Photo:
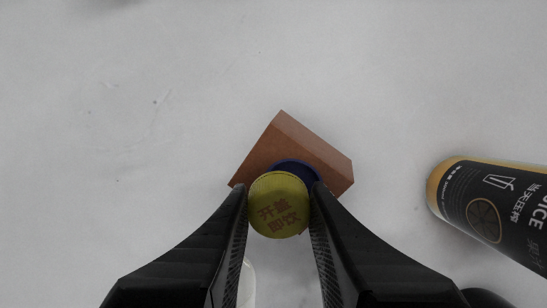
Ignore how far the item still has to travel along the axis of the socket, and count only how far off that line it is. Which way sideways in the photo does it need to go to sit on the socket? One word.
right

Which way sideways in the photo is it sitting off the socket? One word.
left

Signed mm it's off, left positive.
5.5 mm

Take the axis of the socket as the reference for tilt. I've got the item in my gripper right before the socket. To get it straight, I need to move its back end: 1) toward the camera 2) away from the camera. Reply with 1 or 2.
2

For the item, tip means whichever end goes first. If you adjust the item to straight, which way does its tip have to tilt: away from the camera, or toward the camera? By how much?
Toward the camera, 4 degrees

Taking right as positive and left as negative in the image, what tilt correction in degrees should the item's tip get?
12°
